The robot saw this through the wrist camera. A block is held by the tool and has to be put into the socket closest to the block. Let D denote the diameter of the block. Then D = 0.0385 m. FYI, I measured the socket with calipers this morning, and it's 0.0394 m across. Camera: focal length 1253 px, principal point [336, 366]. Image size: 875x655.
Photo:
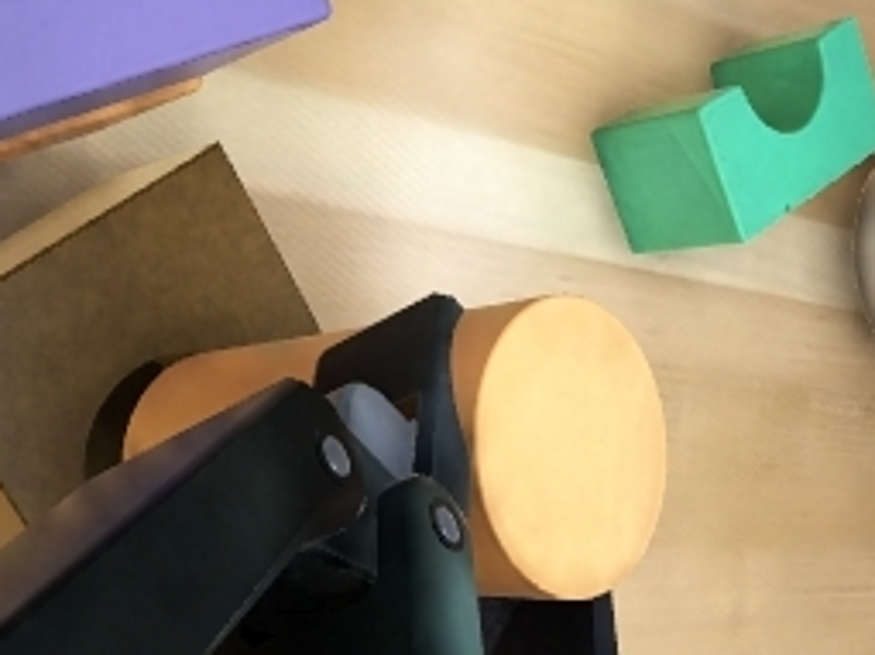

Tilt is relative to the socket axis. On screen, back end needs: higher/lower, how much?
Lower, 5°
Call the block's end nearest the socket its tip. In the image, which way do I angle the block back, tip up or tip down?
Tip up
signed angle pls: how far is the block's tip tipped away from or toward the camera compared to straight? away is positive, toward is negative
-7°
